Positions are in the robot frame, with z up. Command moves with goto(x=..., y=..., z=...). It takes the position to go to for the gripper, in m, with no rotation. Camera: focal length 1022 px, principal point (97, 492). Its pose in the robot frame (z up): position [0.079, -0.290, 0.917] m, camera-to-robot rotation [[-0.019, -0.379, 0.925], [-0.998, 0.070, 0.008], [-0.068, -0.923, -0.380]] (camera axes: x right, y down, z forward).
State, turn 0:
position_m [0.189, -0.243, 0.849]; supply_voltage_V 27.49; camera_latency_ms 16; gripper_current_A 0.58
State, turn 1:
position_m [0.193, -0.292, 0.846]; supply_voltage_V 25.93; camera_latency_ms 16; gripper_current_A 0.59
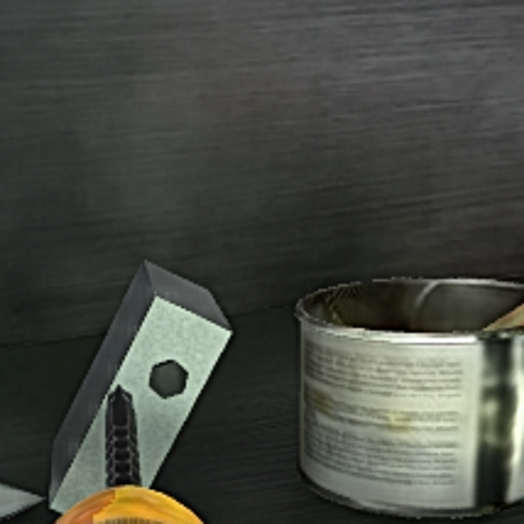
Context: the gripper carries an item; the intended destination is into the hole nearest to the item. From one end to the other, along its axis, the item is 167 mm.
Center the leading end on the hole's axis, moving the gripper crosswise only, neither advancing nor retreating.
goto(x=0.193, y=-0.304, z=0.840)
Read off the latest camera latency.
16 ms
